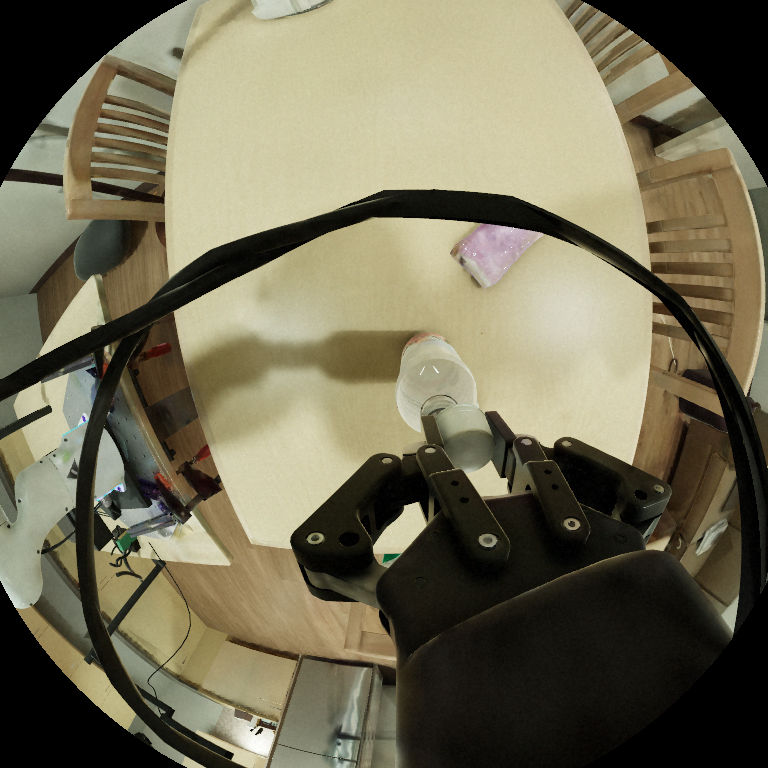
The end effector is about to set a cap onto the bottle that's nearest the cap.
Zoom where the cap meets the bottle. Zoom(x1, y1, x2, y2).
zoom(390, 360, 520, 490)
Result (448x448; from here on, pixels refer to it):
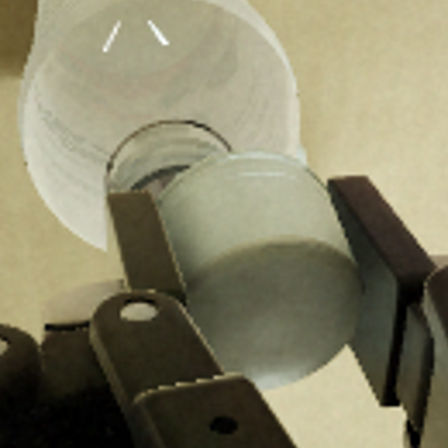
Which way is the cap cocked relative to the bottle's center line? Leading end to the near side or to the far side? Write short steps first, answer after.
If it were straight, the cap would be seen about 27° from end-on
It's seen about 39° from end-on
Its rear end leans 39 - 27 = 12° to the far side, so its leading end points to the near side
=> Near side
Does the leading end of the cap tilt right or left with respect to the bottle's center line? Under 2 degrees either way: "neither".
neither
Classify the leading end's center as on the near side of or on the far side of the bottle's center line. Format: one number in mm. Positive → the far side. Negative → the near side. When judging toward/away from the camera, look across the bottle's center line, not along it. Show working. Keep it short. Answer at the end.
Leading end at [238, 229], bottle at [182, 230]
Gap along the axis ≈ 9.8 mm
Pushed straight on, it lands at [231, 205]
Its miss has a component of 11.3 px to the near side
Scale that way ≈ 5.13 px/mm
Offset = 11.3 / 5.13 = 2.2 mm
=> -2.2
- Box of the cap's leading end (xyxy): [143, 147, 331, 302]
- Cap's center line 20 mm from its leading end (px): [263, 308]
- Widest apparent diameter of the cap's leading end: 193 px
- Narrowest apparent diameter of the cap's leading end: 149 px
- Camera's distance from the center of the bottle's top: 18.2 cm
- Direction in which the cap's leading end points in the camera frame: [0.01, -0.48, 0.88]
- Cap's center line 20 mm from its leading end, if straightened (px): [256, 286]
